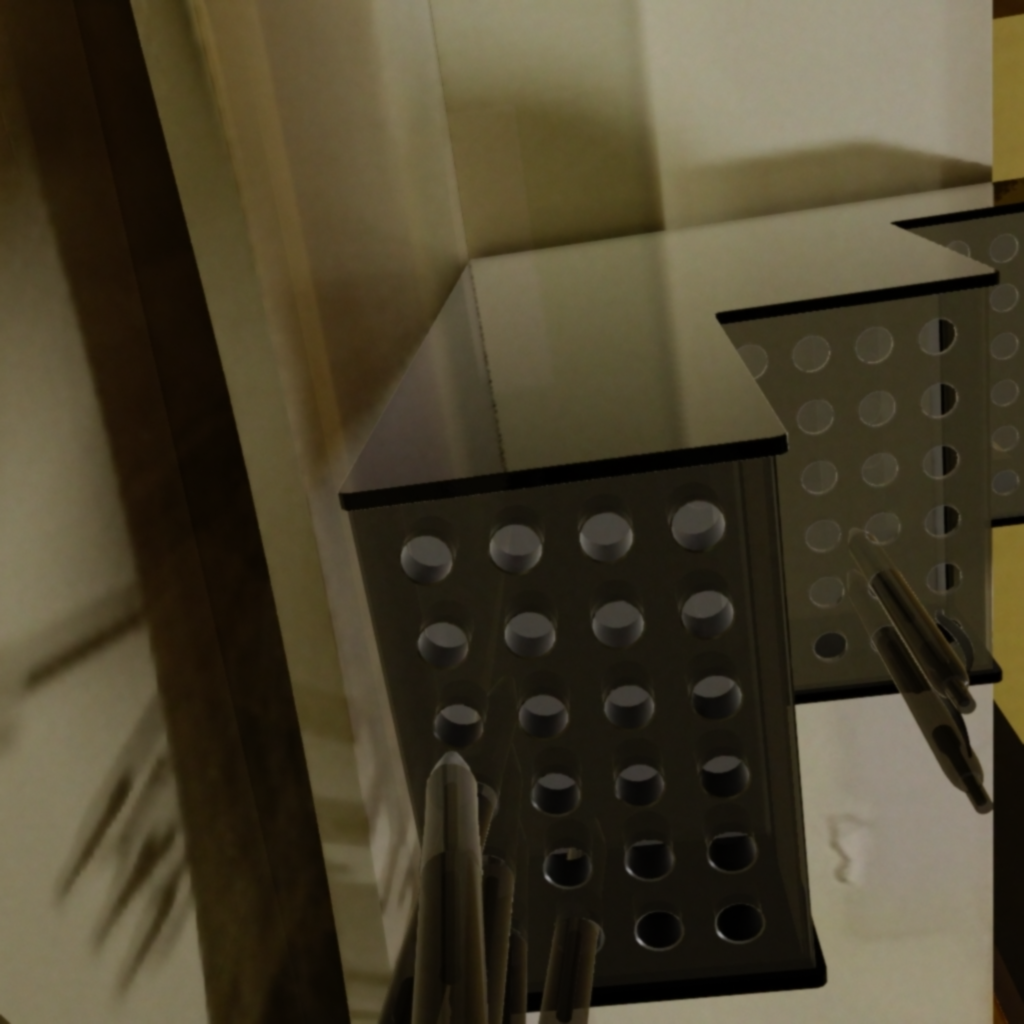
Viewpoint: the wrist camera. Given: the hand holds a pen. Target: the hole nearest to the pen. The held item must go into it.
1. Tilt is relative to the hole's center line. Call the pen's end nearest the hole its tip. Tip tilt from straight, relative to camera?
12° away from the camera.
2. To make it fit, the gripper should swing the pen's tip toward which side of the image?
Right
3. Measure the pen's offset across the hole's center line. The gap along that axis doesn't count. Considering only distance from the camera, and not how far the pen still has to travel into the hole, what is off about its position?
It is too far from the camera
